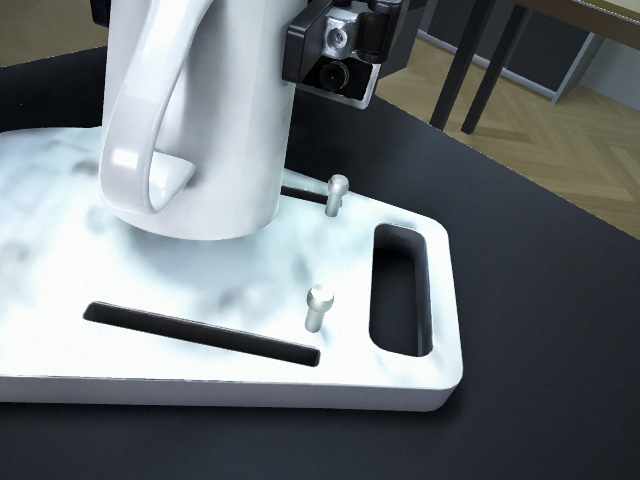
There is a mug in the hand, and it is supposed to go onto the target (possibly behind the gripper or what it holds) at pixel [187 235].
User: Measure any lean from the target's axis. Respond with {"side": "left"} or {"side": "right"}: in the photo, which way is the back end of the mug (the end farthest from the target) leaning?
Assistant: {"side": "right"}
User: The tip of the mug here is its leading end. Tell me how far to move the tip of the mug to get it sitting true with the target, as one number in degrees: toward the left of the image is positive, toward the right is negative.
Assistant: -5°
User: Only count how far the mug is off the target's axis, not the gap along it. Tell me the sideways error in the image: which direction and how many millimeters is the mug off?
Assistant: Right, 2 mm
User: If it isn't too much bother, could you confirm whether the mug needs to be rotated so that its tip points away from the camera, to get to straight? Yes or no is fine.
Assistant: Yes
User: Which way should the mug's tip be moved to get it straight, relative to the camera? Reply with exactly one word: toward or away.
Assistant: away
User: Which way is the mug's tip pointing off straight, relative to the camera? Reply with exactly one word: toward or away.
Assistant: toward
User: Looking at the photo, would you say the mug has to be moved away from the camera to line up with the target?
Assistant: No
